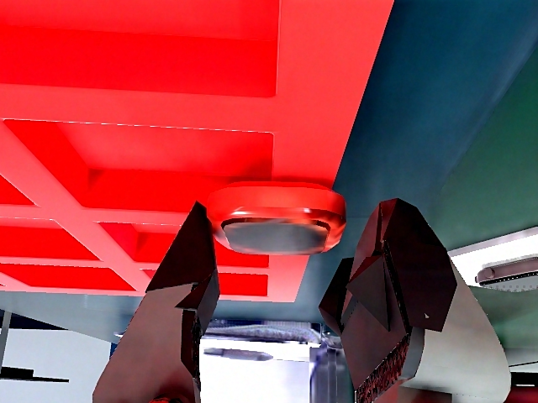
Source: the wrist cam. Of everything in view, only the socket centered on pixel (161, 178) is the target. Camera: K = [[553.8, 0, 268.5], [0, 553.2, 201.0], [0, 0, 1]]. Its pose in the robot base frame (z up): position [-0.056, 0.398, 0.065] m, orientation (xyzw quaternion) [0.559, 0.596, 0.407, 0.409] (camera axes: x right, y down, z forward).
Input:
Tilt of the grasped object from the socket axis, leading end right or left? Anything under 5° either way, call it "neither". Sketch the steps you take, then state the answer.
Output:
Leading end at [277, 204]
10 mm back along its center line: [276, 242]
If it were straight, that would be at [276, 242]
The difference has a component of 0.1 px right
At about 4.03 px/mm, that's 0.1 / 4.03 = 0.0 mm
Its rear end leans asin(0.0 / 10) = 0° that way
So: neither
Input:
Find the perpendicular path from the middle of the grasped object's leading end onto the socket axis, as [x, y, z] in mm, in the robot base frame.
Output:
[-11.7, -27.6, 0.0]
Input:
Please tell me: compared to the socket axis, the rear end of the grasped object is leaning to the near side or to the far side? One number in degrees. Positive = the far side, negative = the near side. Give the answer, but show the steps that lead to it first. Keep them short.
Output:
Leading end at [277, 204]
10 mm back along its center line: [276, 242]
If it were straight, that would be at [276, 242]
The difference has a component of 0.2 px to the far side
At about 1.15 px/mm, that's 0.2 / 1.15 = 0.2 mm
Its rear end leans asin(0.2 / 10) = 1° that way, so its leading end points to the near side
So: +1
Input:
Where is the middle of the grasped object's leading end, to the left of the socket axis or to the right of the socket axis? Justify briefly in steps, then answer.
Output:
Leading end at [277, 204], socket at [161, 178]
Gap along the axis ≈ 1.1 mm
Pushed straight in, it lands at [277, 200]
Its miss has a component of 116.9 px right
Scale that way ≈ 4.13 px/mm
Offset = 116.9 / 4.13 = 28.3 mm
So: Right
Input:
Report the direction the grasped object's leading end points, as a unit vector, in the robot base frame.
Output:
[-0.02, 0.00, -1.00]
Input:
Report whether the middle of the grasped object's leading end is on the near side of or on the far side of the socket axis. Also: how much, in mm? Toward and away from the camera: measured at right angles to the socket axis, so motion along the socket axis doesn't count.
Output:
Far side, 9.9 mm
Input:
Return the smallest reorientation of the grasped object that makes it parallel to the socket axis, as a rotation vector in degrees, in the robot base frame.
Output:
[0, -1, 0]
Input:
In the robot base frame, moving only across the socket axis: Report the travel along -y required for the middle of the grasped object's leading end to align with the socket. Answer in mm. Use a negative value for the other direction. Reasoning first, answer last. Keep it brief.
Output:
Move right ≈ -28.3 mm, along [0.06, 1.00, 0.00]
Move to the far side ≈ -9.9 mm, along [1.00, -0.06, 0.00]
y: -28.3 × 1.0 + -9.9 × -0.06 = -27.7 mm
So: +27.7
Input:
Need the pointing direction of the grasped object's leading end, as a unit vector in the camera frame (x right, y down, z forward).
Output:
[0.03, -0.95, 0.31]
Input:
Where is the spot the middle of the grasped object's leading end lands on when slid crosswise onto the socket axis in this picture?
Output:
[161, 182]
